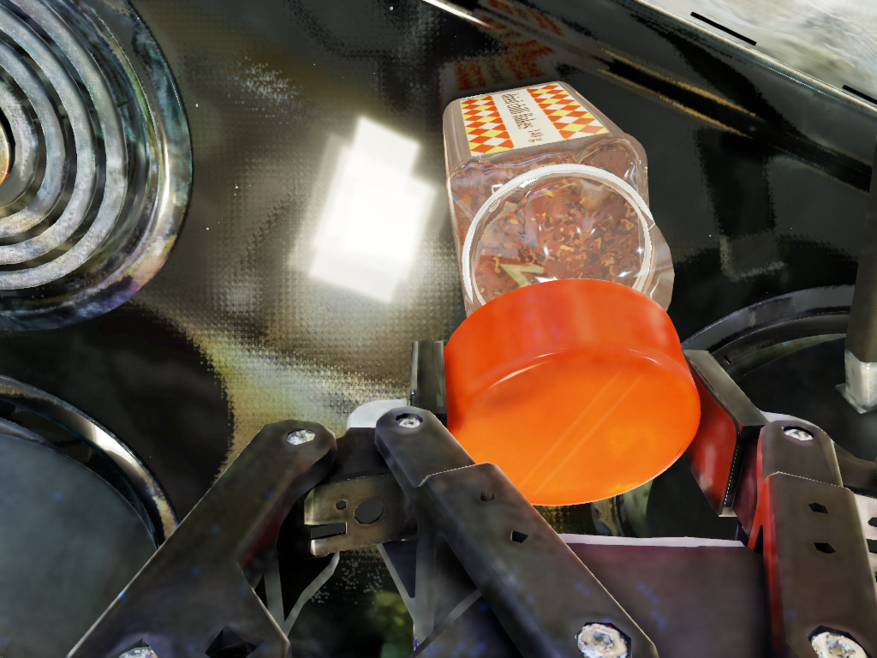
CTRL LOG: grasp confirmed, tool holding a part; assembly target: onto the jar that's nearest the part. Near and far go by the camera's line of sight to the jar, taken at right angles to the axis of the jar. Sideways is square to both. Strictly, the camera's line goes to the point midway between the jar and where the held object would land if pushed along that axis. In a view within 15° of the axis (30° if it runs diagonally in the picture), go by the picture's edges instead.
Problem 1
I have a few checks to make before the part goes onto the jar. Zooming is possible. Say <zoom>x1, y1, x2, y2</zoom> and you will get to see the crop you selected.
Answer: <zoom>340, 100, 790, 550</zoom>
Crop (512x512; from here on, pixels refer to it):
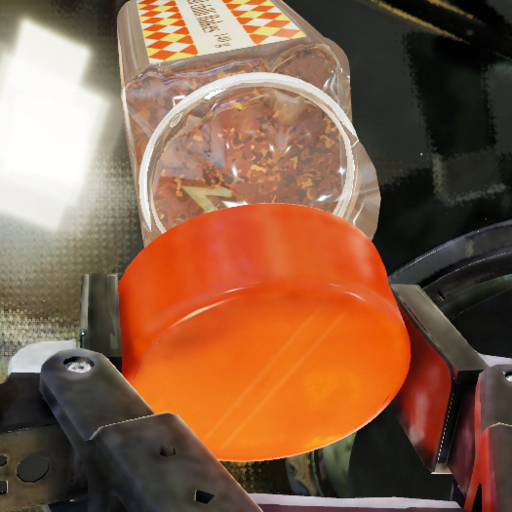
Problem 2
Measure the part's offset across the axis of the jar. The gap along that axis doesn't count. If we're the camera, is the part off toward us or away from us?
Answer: away from us
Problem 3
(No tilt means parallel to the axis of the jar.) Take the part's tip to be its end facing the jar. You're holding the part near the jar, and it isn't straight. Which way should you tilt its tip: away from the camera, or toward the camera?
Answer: away
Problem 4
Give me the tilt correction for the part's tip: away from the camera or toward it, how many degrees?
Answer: Away from the camera, 16°
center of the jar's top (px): [265, 218]
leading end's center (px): [246, 303]
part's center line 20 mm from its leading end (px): [263, 379]
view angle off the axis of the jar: 27°
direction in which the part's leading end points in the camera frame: [-0.03, -0.69, 0.73]
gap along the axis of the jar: 16 mm
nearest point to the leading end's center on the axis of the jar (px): [279, 250]
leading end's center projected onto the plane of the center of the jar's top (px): [236, 268]
